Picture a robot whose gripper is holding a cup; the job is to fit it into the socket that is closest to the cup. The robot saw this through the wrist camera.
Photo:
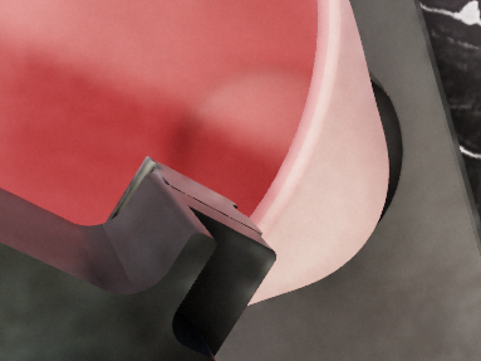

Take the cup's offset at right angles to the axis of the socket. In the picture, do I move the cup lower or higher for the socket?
Move it higher in the picture.
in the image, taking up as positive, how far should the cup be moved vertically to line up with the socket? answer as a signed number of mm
+9.5 mm
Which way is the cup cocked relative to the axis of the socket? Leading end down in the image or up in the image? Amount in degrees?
0°
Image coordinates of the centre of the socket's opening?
(282, 150)
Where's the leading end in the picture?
(273, 171)
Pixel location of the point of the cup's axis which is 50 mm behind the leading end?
(213, 137)
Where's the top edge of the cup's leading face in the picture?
(268, 62)
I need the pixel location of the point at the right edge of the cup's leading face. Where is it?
(389, 163)
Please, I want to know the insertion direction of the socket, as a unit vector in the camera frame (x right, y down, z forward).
[0.40, 0.26, 0.88]
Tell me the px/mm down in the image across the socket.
3.4
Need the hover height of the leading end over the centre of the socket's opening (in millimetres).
20.3 mm
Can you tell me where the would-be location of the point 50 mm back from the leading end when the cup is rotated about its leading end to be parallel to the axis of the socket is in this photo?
(212, 137)
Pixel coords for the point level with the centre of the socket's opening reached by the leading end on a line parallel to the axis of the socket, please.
(292, 182)
